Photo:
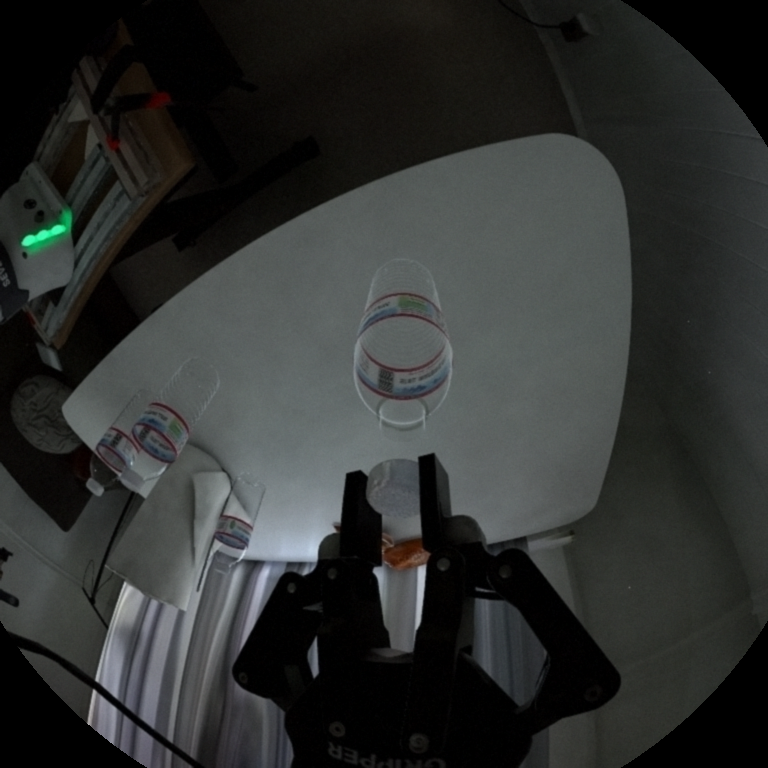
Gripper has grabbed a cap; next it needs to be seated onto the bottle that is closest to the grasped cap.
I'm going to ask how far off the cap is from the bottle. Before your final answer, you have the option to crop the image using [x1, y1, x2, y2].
[330, 380, 470, 520]
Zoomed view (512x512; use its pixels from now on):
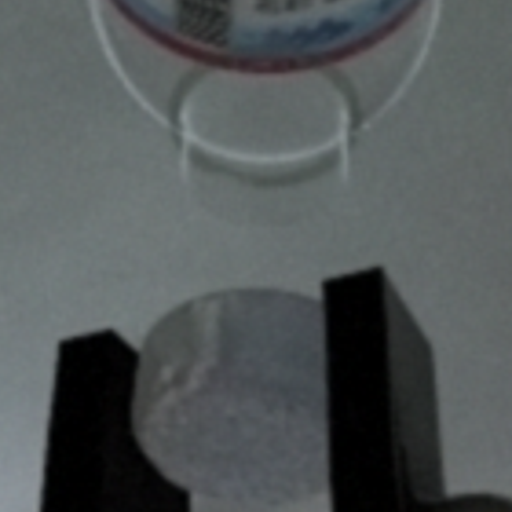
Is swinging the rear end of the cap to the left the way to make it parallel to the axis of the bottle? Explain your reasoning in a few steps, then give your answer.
Leading end at (258, 366)
10 mm back along its center line: (253, 433)
If it were straight, that would be at (257, 438)
The difference has a component of 3.5 px to the left
At about 8.85 px/mm, that's 3.5 / 8.85 = 0.4 mm
Its rear end leans asin(0.4 / 10) = 2° that way, so its leading end points to the right
Answer: no
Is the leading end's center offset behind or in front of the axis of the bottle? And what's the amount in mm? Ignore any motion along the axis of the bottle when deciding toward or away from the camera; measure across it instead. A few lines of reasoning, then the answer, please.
Leading end at (258, 366), bottle at (264, 174)
Gap along the axis ≈ 29.6 mm
Pushed straight on, it lands at (262, 186)
Its miss has a component of 11.8 px away from the viewer
Scale that way ≈ 5.03 px/mm
Offset = 11.8 / 5.03 = 2.3 mm
Answer: 2.3 mm behind
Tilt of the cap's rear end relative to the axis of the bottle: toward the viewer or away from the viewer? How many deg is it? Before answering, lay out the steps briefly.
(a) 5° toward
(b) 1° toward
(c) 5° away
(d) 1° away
If it were straight, the cap would be seen about 56° from end-on
It's seen about 51° from end-on
Its rear end leans 56 - 51 = 5° toward the viewer, so its leading end points away from the viewer
Answer: a
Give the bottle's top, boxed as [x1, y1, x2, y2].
[181, 114, 347, 228]
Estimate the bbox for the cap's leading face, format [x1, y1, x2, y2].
[140, 285, 378, 436]
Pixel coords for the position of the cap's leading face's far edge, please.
(256, 435)
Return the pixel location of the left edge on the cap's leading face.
(140, 359)
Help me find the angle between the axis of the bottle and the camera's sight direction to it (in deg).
47
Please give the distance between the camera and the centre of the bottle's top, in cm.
15.4 cm
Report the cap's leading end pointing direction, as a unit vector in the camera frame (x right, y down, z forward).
[0.09, -0.54, 0.84]
